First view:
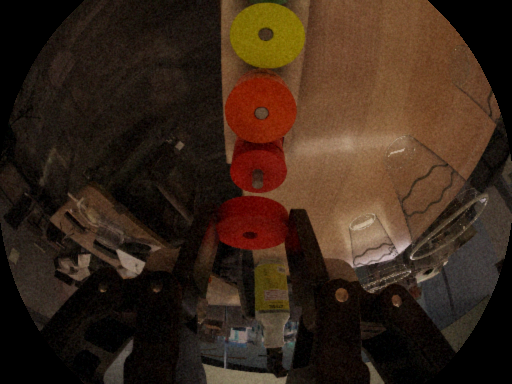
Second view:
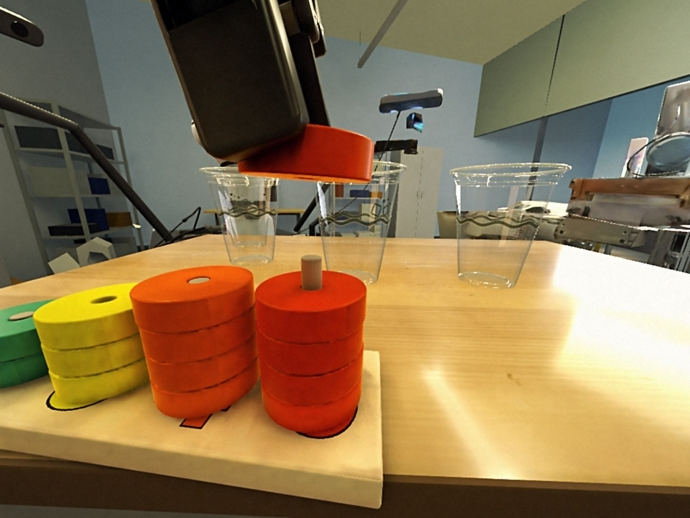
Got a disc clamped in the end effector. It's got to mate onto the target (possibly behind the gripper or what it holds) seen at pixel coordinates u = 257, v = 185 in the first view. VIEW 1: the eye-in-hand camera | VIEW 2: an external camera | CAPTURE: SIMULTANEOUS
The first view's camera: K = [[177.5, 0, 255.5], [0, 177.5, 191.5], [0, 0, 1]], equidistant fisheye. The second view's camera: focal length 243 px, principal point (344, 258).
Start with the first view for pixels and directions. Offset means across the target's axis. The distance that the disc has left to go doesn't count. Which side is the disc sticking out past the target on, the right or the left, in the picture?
left

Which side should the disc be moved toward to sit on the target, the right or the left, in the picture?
right

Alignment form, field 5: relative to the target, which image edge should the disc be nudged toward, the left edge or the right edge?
Right edge

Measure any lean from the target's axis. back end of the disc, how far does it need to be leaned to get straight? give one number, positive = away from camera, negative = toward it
-3°

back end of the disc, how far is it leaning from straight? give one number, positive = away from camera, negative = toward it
+3°

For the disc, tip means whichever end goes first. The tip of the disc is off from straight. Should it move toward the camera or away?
away
